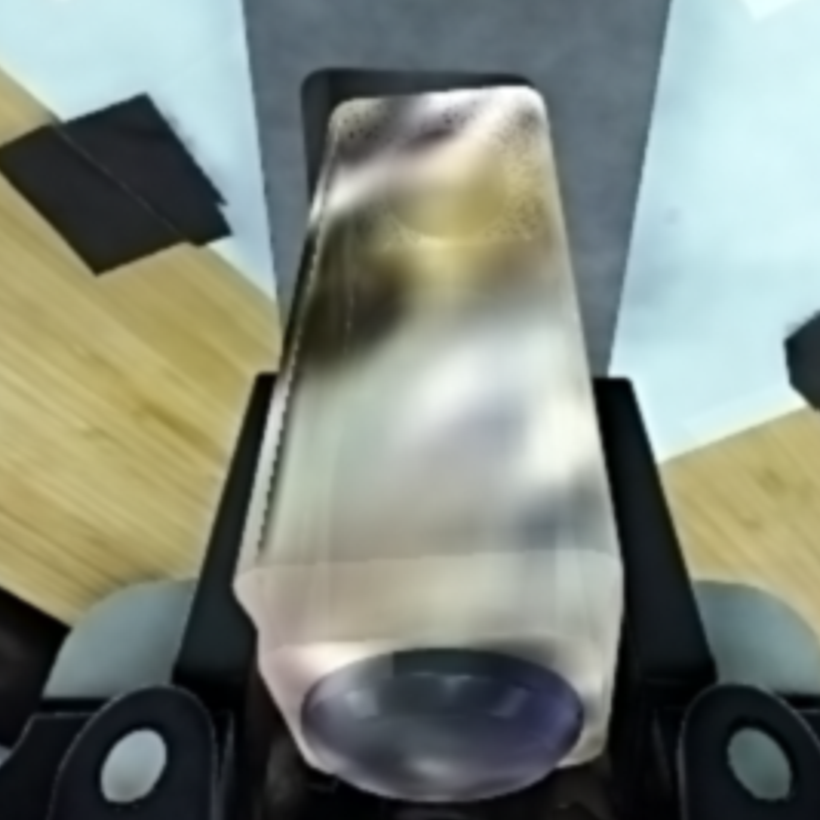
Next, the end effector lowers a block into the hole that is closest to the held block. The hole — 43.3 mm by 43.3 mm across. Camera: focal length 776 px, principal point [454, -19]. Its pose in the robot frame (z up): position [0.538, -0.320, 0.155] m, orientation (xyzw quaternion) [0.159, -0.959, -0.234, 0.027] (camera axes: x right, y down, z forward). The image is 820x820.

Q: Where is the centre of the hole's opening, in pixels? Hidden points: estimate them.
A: [418, 165]
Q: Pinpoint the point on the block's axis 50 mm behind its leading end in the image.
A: [444, 437]
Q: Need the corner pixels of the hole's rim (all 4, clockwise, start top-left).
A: [297, 67], [540, 74], [525, 251], [313, 244]
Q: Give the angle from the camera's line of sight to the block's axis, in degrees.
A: 42.8°
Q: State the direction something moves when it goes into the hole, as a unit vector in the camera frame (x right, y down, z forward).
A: [0.02, -0.46, 0.89]
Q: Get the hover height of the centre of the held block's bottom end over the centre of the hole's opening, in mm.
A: 2.5 mm
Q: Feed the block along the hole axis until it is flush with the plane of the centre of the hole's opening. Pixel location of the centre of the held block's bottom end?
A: [446, 162]
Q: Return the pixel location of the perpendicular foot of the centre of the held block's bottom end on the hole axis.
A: [418, 174]
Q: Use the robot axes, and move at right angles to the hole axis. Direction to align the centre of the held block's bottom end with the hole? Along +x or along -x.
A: +x
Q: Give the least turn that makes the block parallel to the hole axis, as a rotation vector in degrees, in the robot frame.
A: [1, 2, 0]
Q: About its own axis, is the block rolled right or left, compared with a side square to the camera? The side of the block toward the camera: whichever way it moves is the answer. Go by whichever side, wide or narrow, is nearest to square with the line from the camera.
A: Left
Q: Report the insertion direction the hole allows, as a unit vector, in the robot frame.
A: [0.00, 0.00, -1.00]
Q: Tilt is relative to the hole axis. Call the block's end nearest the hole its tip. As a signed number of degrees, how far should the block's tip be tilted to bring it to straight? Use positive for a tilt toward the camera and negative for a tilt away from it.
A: -1.7°
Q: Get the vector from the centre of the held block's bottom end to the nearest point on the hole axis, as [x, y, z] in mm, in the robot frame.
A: [4.7, 2.5, 0.0]
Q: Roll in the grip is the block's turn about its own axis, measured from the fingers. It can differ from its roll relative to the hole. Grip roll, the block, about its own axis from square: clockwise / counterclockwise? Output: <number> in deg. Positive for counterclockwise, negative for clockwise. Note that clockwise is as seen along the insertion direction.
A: 8.3
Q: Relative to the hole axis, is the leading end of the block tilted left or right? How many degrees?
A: Left, 1.7°
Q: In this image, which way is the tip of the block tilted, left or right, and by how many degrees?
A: Left, 1.7 degrees
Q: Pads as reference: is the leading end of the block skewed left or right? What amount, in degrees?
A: Right, 0.8°
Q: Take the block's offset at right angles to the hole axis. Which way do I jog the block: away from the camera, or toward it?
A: away
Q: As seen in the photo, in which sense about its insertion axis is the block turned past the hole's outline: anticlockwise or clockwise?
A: anticlockwise
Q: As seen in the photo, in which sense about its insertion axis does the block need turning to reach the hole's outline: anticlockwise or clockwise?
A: clockwise
